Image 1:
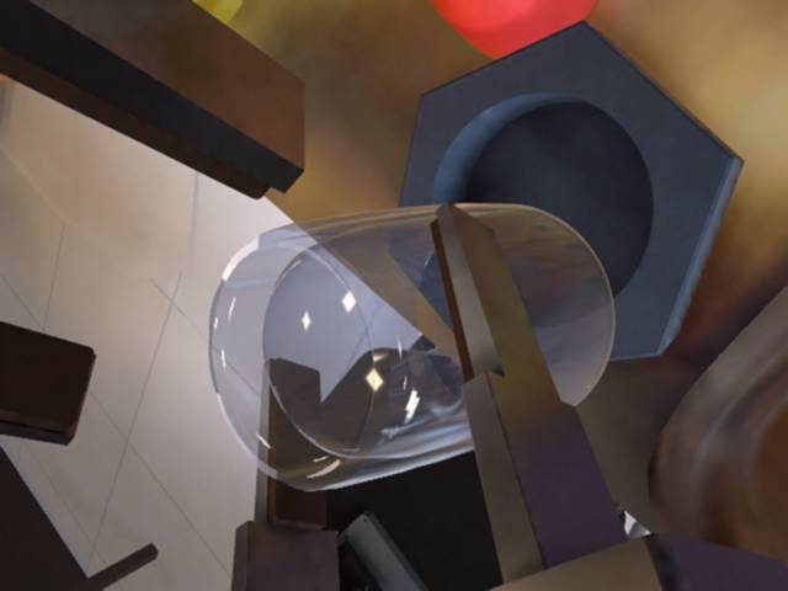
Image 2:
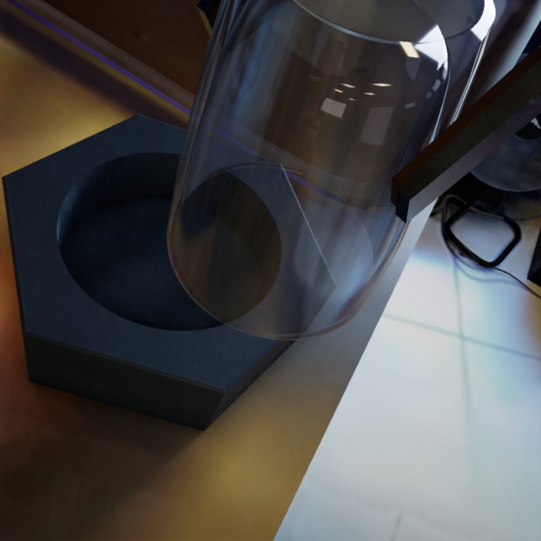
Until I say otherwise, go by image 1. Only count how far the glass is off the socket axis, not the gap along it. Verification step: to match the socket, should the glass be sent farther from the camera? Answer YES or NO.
NO

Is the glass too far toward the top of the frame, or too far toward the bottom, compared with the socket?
Too far toward the bottom

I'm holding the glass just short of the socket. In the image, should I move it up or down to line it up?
up

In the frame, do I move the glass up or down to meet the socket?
up

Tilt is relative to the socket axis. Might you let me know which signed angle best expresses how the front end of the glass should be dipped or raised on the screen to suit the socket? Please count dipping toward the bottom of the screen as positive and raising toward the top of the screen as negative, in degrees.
-5°
